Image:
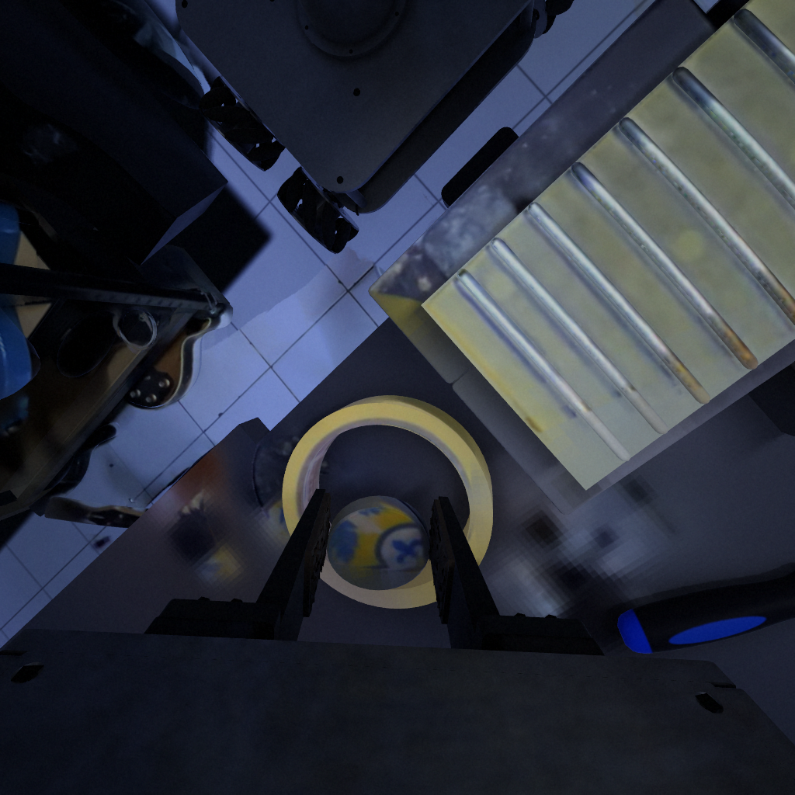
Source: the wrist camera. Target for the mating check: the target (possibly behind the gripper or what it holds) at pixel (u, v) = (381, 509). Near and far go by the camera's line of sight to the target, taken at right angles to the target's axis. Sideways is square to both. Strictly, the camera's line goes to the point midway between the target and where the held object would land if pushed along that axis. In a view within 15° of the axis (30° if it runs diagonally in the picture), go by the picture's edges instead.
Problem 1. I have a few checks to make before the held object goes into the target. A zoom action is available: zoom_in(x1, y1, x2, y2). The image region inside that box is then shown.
zoom_in(230, 330, 530, 630)
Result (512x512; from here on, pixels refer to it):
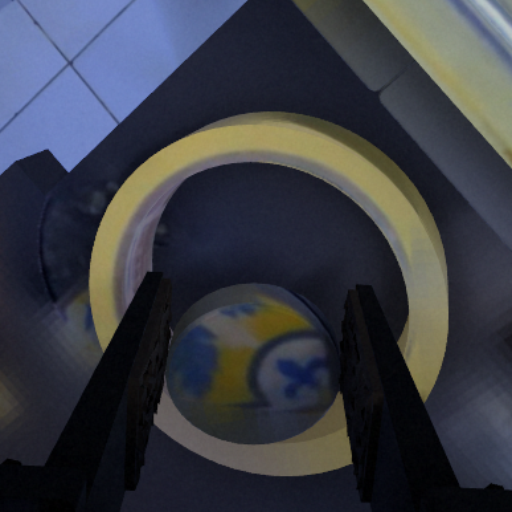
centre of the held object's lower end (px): (254, 350)
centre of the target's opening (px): (259, 307)
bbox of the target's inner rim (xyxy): [121, 162, 409, 443]
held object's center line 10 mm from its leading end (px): (253, 376)
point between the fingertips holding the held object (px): (256, 326)
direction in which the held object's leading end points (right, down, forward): [-0.02, -0.35, 0.94]
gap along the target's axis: 9.0 mm
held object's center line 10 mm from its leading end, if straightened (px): (244, 369)
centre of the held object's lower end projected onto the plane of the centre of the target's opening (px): (262, 334)
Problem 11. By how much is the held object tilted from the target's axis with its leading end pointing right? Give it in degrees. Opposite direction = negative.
-17
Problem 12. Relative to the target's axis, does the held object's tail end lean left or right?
right
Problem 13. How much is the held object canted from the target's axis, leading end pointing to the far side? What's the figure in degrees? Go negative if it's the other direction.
-4
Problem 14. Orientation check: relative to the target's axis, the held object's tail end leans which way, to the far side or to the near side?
far side
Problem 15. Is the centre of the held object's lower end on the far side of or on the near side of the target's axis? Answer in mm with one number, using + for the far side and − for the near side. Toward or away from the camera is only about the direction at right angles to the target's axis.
+6.6
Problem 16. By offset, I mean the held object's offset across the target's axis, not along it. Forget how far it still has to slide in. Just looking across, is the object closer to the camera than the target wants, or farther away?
farther away
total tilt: 17°
